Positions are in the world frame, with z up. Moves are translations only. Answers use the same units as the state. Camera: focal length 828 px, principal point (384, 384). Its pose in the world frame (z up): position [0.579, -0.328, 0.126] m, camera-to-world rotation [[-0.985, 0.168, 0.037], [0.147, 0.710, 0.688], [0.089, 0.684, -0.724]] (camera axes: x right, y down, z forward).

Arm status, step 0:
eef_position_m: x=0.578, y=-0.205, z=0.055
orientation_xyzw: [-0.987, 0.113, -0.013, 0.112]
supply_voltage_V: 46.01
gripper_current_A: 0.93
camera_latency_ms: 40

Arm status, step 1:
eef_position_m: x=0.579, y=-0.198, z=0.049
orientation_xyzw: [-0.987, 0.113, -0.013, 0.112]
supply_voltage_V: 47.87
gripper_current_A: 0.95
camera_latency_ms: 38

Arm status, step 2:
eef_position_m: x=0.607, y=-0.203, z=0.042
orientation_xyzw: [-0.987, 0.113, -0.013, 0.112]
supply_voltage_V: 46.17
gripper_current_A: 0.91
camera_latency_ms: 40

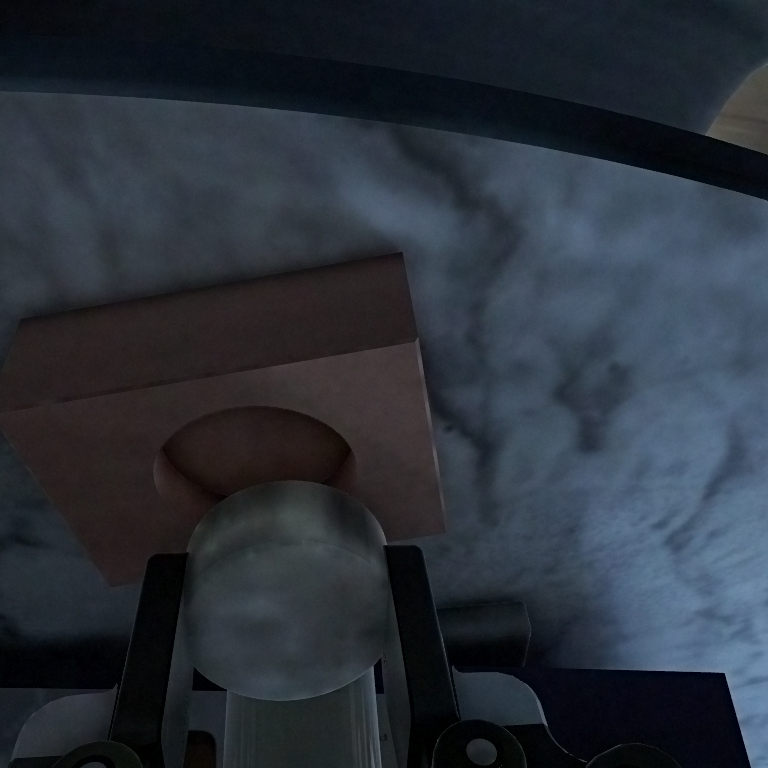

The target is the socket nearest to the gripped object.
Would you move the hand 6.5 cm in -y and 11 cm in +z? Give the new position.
x=0.607, y=-0.268, z=0.152
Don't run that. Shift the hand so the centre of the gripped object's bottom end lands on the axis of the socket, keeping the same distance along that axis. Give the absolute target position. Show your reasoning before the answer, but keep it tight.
Now at x=0.607, y=-0.203, z=0.042
Move by x=0.003, y=-0.010, z=0.000
x: 0.607 + 0.003 = 0.610
y: -0.203 - 0.010 = -0.213
z: 0.042 + 0.000 = 0.042
Answer: x=0.610, y=-0.213, z=0.042
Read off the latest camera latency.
40 ms
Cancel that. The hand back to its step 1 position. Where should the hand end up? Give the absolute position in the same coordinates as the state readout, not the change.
x=0.579, y=-0.198, z=0.049
